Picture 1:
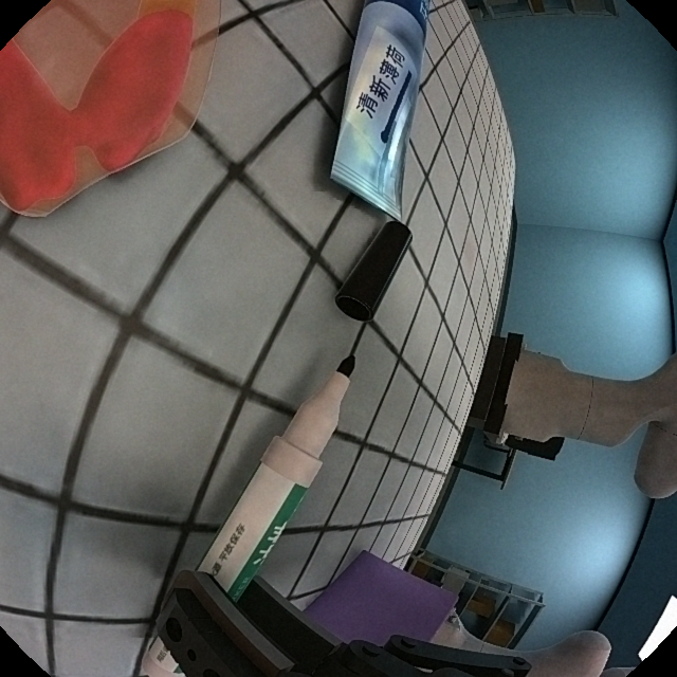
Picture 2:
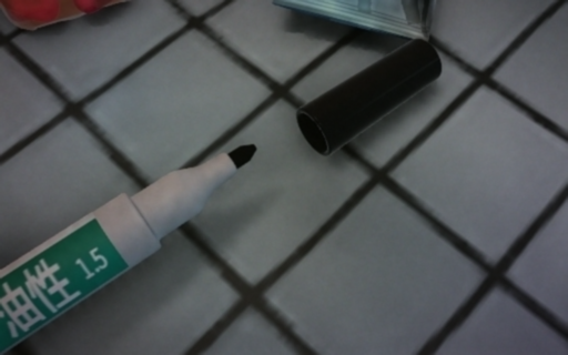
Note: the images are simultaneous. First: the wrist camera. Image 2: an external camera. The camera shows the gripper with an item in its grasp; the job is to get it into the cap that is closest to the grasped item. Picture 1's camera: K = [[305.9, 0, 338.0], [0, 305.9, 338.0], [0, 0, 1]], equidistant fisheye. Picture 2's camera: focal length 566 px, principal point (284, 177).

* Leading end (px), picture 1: (353, 356)
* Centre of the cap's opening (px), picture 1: (353, 308)
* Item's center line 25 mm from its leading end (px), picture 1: (310, 429)
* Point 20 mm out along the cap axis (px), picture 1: (325, 357)
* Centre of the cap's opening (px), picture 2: (312, 133)
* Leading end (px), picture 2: (255, 146)
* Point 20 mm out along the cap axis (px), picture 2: (251, 173)
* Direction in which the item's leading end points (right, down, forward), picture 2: [0.80, -0.54, 0.25]
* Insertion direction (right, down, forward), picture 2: [0.80, -0.54, 0.27]
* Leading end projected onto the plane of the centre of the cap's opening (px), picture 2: (312, 110)
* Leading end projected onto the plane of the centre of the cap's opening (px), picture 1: (377, 310)
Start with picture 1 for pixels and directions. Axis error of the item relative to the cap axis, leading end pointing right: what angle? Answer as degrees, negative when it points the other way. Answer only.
1
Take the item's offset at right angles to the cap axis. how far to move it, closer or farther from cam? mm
farther, 7.1 mm
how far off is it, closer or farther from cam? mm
closer, 7.1 mm
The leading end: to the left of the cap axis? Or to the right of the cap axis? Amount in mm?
7.3 mm right
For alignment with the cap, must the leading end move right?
No
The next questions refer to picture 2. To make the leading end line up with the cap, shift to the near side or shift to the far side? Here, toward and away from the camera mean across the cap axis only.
Far side
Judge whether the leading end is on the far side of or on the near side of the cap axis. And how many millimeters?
8.8 mm to the near side
